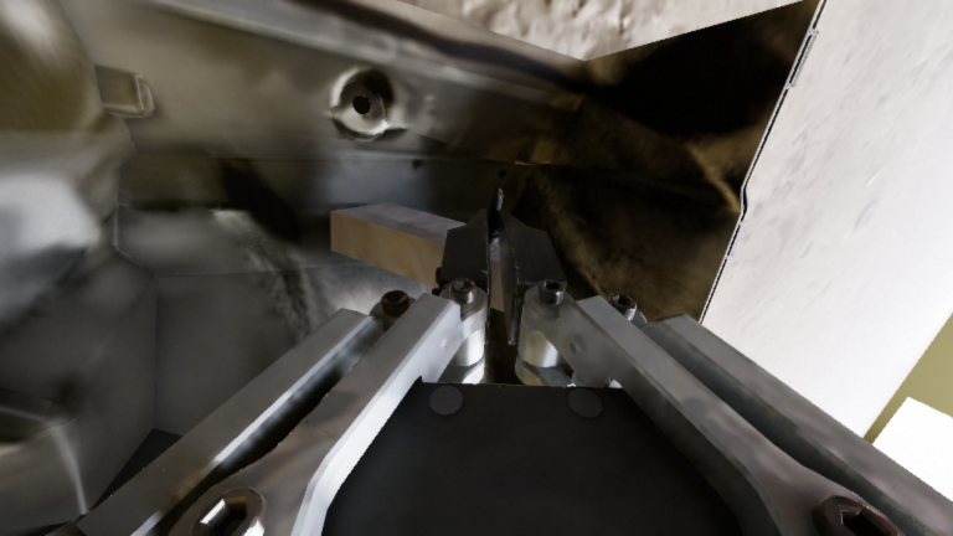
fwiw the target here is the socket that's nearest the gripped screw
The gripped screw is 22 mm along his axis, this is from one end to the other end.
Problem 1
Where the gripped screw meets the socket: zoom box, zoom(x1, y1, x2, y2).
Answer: zoom(410, 160, 540, 290)
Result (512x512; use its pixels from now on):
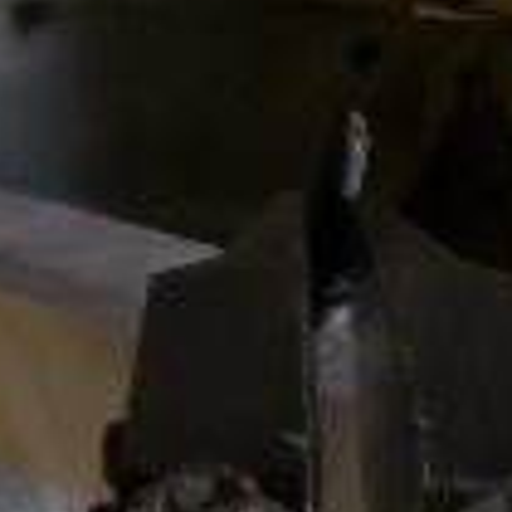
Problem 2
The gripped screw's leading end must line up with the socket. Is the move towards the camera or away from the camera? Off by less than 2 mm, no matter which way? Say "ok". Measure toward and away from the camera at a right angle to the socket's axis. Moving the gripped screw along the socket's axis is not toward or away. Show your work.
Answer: Leading end at [313, 315], socket at [289, 340]
Gap along the axis ≈ 5.1 mm
Pushed straight in, it lands at [305, 361]
Its miss has a component of 18.1 px towards the camera
Scale that way ≈ 2.88 px/mm
Offset = 18.1 / 2.88 = 6.3 mm
Final answer: away
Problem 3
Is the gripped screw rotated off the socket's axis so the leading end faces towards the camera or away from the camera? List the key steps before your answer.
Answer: If it were straight, the gripped screw would be seen about 74° from end-on
It's seen about 65° from end-on
Its tail end leans 74 - 65 = 9° towards the camera, so its leading end points away from the camera
Final answer: away
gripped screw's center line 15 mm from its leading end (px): [338, 178]
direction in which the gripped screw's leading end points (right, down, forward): [-0.14, 0.85, 0.50]
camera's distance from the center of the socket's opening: 14.1 cm
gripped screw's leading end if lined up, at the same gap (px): [296, 295]
